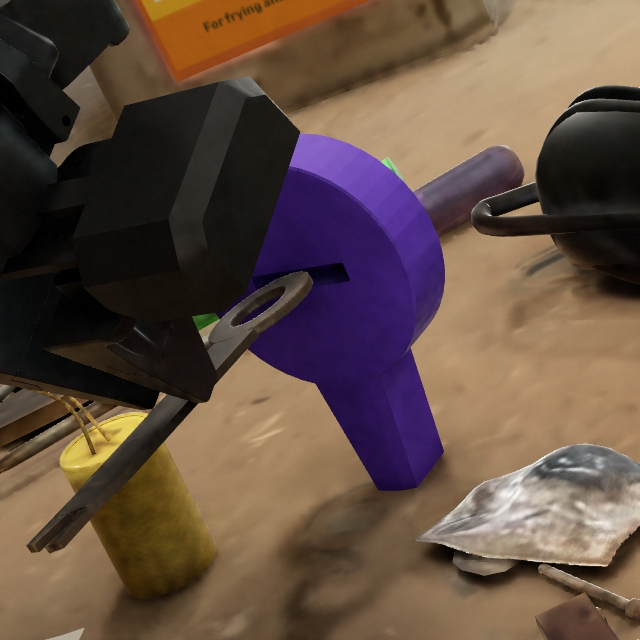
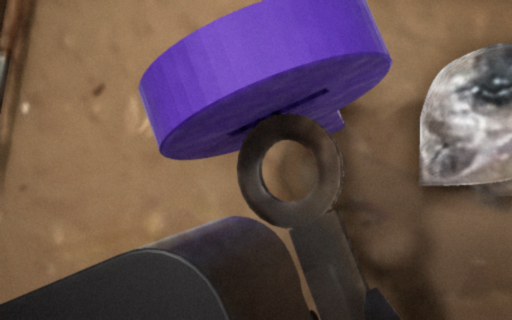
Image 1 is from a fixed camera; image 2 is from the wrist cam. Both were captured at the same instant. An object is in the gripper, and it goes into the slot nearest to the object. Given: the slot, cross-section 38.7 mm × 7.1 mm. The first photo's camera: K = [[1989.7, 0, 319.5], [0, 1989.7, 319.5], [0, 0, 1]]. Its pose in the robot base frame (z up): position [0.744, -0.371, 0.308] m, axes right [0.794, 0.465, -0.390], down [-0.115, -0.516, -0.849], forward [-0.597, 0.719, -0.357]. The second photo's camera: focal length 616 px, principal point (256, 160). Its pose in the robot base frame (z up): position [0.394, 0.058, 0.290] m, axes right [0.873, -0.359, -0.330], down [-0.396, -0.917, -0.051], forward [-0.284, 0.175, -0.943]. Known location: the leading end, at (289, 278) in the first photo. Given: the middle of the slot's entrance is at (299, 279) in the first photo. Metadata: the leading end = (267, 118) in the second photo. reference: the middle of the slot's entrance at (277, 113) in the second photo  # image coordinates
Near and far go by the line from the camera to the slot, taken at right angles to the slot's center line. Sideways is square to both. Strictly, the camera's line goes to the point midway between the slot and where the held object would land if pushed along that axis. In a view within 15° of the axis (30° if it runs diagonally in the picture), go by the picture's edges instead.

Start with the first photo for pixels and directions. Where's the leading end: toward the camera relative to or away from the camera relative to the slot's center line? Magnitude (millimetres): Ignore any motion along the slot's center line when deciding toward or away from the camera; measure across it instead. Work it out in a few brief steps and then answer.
The first photo: leading end at (289, 278), slot at (299, 279)
The second photo: leading end at (267, 118), slot at (277, 113)
Let g be the gap along the axis, d the offset away from the first photo's camera, and s the offset to the right in the first photo
s ≈ -2.6 mm
In the first photo it looks 2.3 mm out along the axis: 0.69 g + 0.72 d = 2.3
In the second photo it looks 0.6 mm out along the axis: 0.97 g + 0.15 d + 0.17 s = 0.6
Solving: g = 0.7 mm, d = 2.5 mm
Answer: Away, 2.5 mm
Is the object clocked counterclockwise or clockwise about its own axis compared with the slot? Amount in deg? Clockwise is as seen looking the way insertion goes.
Counterclockwise, 11 deg
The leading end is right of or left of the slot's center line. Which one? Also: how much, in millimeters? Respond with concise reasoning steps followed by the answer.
Leading end at (289, 278), slot at (299, 279)
Gap along the axis ≈ 0.6 mm
Pushed straight in, it lands at (290, 277)
Its miss has a component of 8.0 px left
Scale that way ≈ 3.01 px/mm
Offset = 8.0 / 3.01 = 2.7 mm
Answer: Left, 2.7 mm
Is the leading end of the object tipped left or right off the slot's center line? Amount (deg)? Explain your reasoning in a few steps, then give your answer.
Leading end at (289, 278)
50 mm back along its center line: (213, 362)
If it were straight, that would be at (212, 358)
The difference has a component of 2.8 px right
At about 3.18 px/mm, that's 2.8 / 3.18 = 0.9 mm
Its tail end leans asin(0.9 / 50) = 1° that way, so its leading end points left
Answer: Left, 1 deg
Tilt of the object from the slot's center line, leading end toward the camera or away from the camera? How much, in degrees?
Toward, 1 deg
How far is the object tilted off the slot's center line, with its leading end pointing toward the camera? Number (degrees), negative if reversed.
1
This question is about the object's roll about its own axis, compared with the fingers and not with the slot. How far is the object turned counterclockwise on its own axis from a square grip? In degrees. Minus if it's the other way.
10
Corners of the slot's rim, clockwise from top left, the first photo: (250, 277), (342, 262), (350, 281), (259, 295)
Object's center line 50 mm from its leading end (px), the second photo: (320, 254)
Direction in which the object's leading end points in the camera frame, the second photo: [-0.35, -0.93, 0.14]
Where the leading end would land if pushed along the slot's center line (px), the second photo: (267, 116)
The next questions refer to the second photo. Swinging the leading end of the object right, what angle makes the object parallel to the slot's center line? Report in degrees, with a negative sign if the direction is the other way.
0
